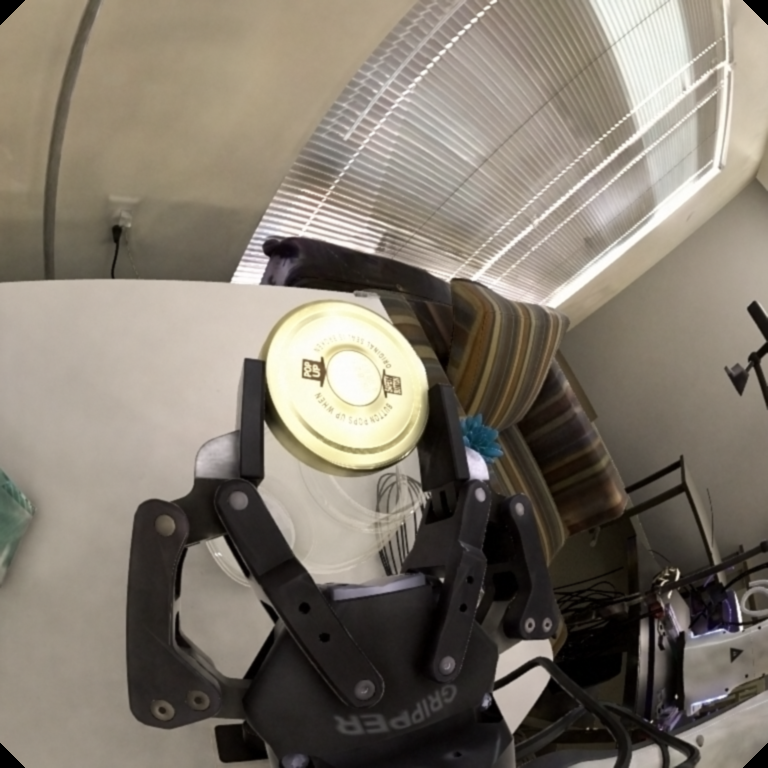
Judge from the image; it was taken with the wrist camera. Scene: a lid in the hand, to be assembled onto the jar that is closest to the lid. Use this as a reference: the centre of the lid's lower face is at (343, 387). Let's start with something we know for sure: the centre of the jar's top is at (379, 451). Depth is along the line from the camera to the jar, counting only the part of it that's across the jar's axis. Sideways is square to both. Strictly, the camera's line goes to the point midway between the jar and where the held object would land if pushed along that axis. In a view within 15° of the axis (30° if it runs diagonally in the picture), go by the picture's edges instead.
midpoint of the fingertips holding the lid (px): (347, 370)
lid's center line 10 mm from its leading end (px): (355, 376)
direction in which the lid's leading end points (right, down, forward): [-0.50, 0.39, 0.77]
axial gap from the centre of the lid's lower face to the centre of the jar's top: 13.5 mm
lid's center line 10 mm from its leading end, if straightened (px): (358, 373)

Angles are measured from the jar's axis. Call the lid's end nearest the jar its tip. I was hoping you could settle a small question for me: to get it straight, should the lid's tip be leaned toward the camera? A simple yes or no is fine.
Yes

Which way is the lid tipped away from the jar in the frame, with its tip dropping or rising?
rising

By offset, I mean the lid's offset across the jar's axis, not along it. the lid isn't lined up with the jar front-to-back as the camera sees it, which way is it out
forward, toward the camera

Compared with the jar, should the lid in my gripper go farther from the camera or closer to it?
It should go farther from the camera.
